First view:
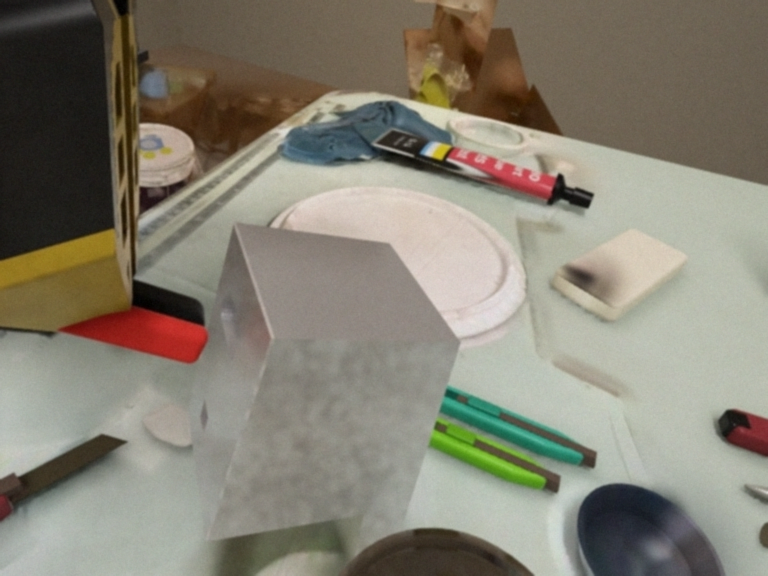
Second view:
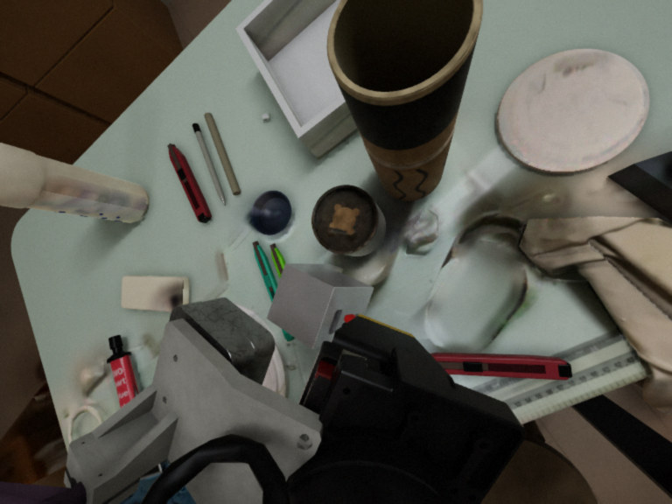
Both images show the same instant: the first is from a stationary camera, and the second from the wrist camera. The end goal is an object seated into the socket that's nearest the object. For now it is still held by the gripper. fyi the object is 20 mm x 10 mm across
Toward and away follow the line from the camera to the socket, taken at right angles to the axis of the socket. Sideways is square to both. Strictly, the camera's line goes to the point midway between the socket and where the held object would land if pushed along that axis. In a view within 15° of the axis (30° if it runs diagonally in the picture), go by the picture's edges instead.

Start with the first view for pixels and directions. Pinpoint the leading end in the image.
(202, 332)
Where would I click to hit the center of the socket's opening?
(229, 322)
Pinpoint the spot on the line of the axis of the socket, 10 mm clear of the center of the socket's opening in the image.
(190, 320)
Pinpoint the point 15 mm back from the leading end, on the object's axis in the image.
(142, 315)
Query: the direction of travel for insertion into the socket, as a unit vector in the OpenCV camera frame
[0.86, 0.07, 0.51]
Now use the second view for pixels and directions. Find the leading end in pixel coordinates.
(344, 323)
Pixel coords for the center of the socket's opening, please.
(335, 322)
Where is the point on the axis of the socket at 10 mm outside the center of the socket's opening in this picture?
(345, 328)
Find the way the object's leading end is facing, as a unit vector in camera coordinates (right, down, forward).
[-0.62, -0.40, 0.67]
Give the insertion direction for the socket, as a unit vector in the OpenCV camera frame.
[-0.80, -0.31, 0.51]
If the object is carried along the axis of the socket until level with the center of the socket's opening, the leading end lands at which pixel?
(337, 319)
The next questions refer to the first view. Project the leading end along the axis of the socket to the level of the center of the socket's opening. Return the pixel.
(228, 333)
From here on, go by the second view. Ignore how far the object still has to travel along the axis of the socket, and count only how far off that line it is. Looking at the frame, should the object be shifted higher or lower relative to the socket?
Lower
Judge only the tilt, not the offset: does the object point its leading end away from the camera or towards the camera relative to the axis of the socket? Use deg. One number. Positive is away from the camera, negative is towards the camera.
+10
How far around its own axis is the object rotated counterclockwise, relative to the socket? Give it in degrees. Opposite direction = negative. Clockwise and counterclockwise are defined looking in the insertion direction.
+6
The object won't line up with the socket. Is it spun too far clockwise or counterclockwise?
It's spun 6° too far counterclockwise.
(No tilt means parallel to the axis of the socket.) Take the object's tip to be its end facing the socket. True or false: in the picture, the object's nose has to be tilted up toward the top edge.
False
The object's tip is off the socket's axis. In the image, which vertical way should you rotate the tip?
Down
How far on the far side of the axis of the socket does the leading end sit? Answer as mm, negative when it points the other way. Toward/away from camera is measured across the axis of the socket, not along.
+1.9
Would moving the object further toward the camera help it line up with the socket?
Yes
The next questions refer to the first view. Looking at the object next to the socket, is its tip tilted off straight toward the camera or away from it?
Its tip is tilted off away from the camera.
